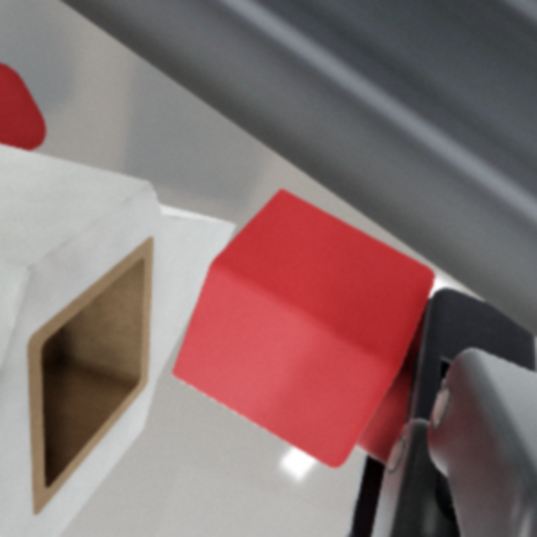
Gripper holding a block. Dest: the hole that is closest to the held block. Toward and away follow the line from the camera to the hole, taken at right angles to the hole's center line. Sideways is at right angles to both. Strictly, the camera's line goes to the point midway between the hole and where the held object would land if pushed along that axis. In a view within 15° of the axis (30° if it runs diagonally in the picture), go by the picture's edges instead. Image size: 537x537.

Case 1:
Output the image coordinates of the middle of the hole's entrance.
[98, 365]
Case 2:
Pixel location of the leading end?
[228, 277]
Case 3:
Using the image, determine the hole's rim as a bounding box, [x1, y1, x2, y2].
[41, 254, 144, 492]
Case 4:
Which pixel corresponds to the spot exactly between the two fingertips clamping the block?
[449, 361]
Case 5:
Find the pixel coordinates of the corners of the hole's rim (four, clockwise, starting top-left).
[41, 344], [144, 254], [140, 381], [45, 492]
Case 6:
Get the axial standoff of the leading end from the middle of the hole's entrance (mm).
23.9
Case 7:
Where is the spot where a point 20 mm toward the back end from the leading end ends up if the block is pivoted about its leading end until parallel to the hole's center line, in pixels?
[319, 302]
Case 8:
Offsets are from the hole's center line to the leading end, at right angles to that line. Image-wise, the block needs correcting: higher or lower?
Lower
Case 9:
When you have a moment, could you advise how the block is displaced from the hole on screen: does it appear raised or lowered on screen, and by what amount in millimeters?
Raised, 24.3 mm
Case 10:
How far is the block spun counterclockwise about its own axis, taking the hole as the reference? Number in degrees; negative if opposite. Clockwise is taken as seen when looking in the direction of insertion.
5
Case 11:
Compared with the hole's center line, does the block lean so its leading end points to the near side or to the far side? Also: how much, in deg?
9° to the near side
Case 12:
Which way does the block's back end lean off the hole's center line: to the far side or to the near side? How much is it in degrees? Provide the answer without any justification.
9° to the far side
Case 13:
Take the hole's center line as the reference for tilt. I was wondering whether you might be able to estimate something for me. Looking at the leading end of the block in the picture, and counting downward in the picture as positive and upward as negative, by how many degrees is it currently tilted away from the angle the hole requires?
-13°
